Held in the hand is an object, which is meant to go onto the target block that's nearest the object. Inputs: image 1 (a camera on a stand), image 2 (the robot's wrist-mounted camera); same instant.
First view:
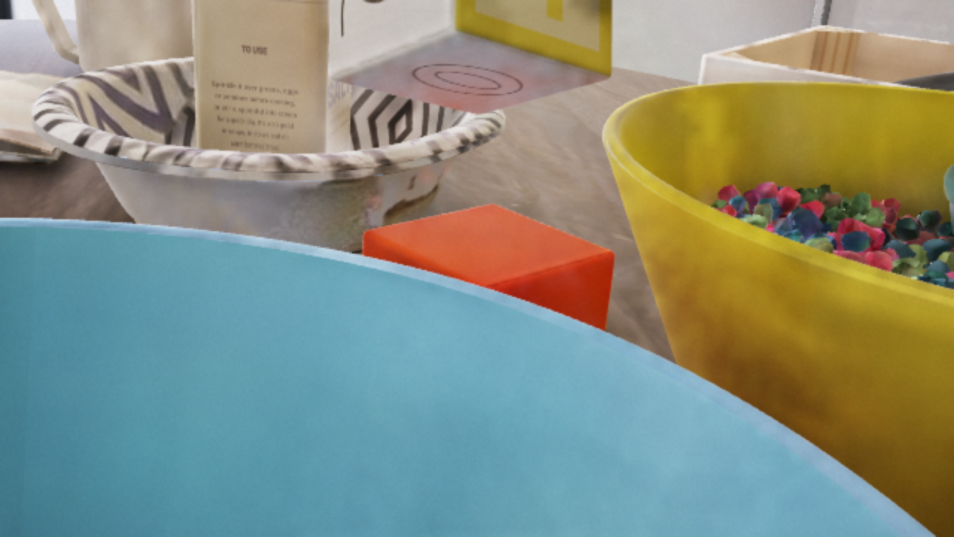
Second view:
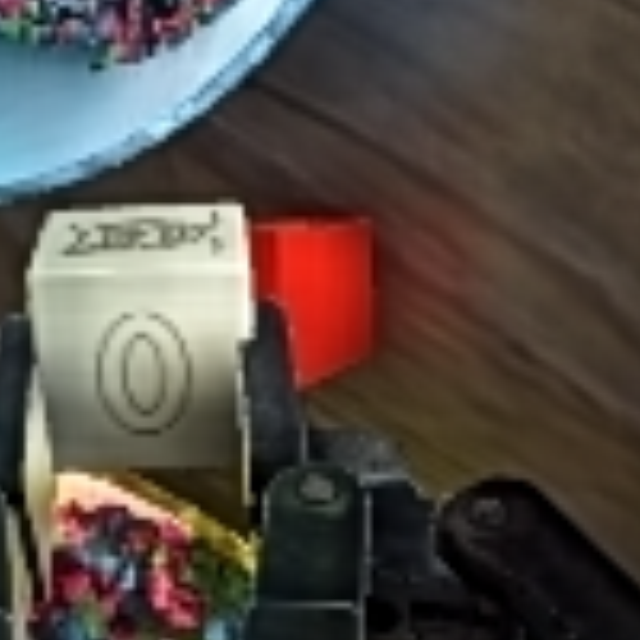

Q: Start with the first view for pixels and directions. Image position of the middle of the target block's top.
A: [489, 239]
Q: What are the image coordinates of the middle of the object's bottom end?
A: [468, 80]
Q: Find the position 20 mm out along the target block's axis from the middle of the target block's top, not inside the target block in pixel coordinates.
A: [499, 113]
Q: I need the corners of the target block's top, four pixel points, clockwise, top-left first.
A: [359, 228], [493, 200], [619, 251], [483, 290]
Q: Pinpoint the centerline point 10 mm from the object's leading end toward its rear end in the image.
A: [469, 13]
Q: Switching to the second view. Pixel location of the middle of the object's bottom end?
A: [149, 297]
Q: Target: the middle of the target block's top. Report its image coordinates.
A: [203, 315]
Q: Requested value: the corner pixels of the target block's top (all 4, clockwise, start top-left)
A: [125, 233], [279, 230], [284, 399], [132, 395]
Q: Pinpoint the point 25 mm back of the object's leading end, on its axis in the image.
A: [145, 360]
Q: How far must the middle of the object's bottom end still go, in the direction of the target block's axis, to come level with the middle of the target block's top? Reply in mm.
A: 25 mm
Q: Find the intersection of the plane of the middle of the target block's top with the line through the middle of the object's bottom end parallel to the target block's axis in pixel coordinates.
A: [210, 284]
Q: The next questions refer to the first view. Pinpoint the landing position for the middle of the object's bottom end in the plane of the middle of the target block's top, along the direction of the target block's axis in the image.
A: [457, 243]
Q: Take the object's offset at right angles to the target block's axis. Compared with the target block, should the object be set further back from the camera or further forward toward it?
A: Further back
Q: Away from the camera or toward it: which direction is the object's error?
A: Toward the camera.
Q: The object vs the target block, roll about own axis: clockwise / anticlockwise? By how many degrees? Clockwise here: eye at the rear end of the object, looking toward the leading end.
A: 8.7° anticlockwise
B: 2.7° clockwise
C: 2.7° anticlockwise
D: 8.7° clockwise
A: B
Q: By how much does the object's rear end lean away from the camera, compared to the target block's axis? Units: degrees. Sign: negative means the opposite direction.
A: 27.1
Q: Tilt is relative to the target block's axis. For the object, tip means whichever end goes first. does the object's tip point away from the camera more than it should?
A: no
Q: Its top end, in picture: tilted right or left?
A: left
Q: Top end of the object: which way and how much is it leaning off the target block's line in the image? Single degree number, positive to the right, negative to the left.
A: -3.3°
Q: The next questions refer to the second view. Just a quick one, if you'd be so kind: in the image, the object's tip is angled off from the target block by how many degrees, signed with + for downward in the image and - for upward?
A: -20.2°
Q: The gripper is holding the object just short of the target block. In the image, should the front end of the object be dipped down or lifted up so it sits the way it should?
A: down
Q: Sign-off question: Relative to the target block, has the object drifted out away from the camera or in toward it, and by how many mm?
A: In toward the camera, 3 mm
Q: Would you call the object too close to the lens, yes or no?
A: Yes
